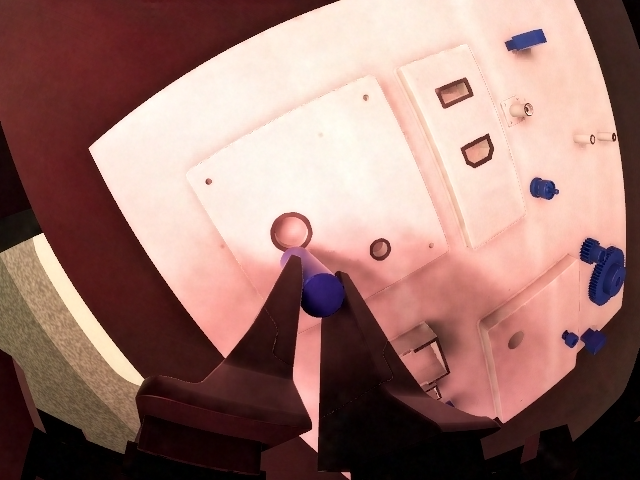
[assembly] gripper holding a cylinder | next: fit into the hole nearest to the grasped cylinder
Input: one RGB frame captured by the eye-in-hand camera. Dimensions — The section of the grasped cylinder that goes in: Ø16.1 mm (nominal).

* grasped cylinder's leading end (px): (296, 262)
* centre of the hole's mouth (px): (291, 233)
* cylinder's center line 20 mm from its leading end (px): (304, 273)
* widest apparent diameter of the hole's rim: 33 px
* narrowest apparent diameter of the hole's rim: 31 px
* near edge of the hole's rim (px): (289, 216)
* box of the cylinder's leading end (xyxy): [280, 246, 312, 278]
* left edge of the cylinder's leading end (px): (280, 265)
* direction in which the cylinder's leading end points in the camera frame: [-0.25, -0.15, 0.96]
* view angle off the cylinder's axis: 17°
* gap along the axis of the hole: 13.1 mm
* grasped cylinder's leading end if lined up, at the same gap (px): (292, 240)
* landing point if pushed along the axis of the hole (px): (295, 253)
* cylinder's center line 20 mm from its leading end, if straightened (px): (298, 278)
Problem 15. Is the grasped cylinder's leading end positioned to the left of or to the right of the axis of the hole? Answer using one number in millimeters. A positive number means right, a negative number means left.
+0.4
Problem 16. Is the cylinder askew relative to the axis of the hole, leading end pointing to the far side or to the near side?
far side
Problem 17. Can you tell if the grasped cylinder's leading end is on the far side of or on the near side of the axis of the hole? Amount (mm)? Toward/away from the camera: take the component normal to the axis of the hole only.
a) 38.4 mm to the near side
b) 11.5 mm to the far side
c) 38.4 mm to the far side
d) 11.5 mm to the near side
b
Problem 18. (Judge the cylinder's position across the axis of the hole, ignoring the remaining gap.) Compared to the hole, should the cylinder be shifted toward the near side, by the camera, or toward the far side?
Toward the near side, 11.5 mm.
